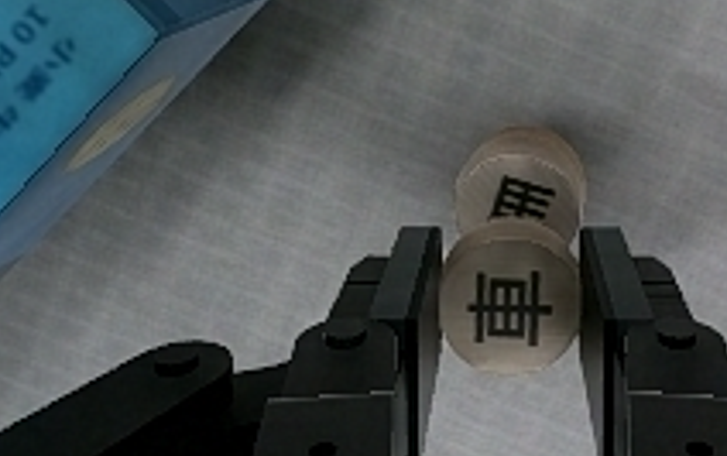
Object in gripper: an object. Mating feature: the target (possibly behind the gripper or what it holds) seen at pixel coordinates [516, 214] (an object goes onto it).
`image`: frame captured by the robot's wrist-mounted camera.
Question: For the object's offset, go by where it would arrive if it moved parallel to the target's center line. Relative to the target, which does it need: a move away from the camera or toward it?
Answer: toward
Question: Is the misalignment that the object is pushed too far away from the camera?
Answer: Yes
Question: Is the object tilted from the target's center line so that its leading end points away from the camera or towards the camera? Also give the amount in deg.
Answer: away, 9°
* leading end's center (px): (510, 282)
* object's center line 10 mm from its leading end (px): (510, 307)
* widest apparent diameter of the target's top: 129 px
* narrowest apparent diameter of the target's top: 116 px
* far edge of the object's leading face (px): (502, 348)
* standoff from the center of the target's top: 14.3 mm
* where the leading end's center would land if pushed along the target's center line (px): (515, 241)
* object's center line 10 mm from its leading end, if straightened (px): (506, 315)
